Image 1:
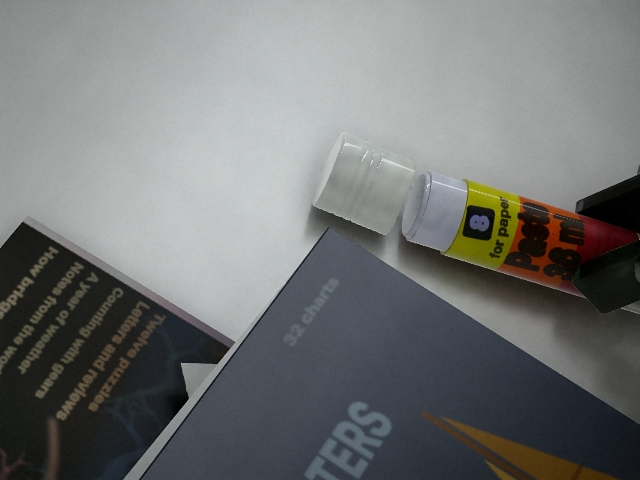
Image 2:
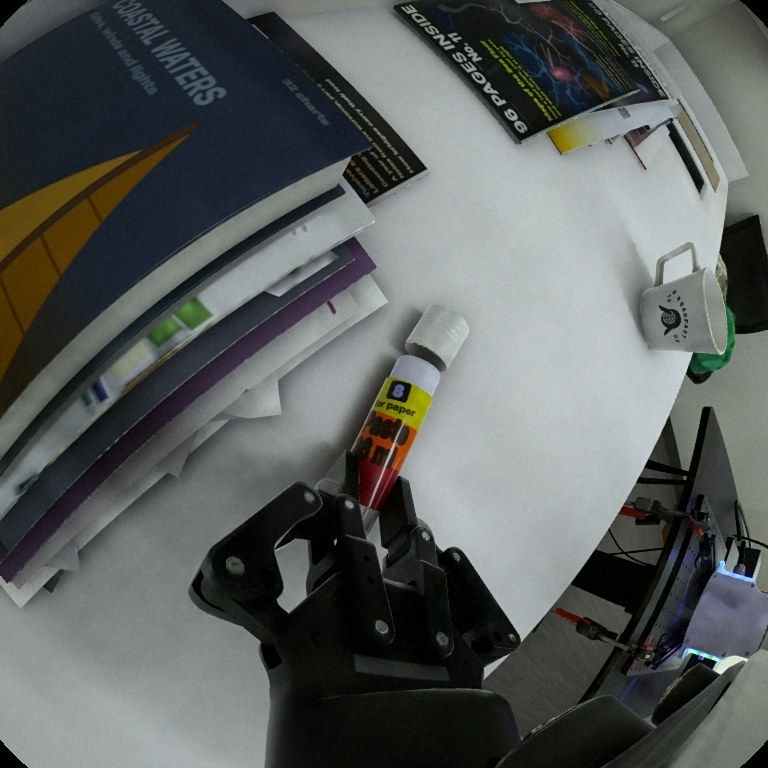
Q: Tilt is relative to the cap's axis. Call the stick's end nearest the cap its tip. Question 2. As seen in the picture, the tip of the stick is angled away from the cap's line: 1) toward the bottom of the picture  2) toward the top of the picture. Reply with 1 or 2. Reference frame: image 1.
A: 1

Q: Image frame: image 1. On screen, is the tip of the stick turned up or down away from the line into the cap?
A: down

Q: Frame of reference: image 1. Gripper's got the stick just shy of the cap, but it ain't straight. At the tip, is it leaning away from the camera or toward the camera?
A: Toward

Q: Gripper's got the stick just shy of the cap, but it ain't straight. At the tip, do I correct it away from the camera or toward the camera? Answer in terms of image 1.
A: Away

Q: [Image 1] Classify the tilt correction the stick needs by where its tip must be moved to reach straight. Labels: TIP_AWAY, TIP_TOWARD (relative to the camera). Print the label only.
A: TIP_AWAY
